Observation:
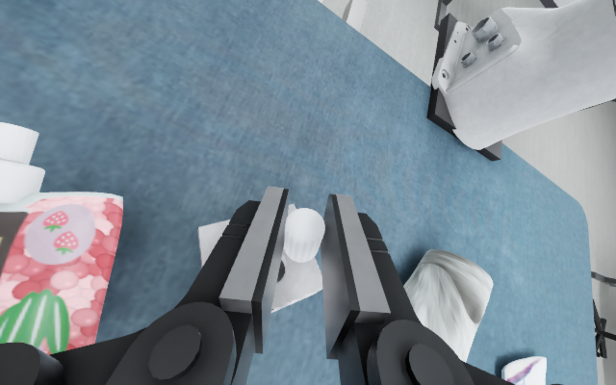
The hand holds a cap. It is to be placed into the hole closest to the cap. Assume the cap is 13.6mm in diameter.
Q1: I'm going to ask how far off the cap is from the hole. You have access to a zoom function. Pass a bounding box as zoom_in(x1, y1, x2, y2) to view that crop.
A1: zoom_in(220, 190, 370, 340)
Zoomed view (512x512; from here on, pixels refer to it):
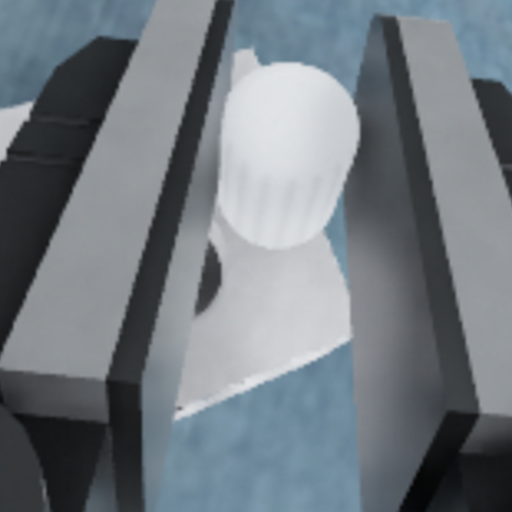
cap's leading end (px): (276, 195)
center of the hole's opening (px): (162, 260)
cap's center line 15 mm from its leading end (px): (288, 130)
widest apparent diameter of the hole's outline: 138 px
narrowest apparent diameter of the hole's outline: 127 px
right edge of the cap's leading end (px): (333, 196)
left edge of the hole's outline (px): (95, 257)
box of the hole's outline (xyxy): [95, 196, 226, 330]
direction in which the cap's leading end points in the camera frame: [-0.11, 0.65, 0.75]
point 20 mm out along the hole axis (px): (162, 219)
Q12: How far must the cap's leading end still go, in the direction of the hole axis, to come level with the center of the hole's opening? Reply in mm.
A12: Hard to tell from nearly end-on: probably 21 to 32 mm. A look from the side would help.
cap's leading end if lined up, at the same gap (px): (161, 208)
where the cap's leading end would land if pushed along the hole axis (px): (252, 247)
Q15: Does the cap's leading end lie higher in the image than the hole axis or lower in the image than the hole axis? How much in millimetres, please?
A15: higher, 2.3 mm
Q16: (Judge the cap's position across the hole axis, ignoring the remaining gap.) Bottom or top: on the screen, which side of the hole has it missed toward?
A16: top
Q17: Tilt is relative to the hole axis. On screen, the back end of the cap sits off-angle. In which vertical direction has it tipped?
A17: Up
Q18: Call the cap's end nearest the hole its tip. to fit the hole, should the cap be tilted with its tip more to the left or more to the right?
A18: left
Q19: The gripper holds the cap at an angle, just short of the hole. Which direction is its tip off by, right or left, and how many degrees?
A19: Right, 3 degrees
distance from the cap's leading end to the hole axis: 13.1 mm
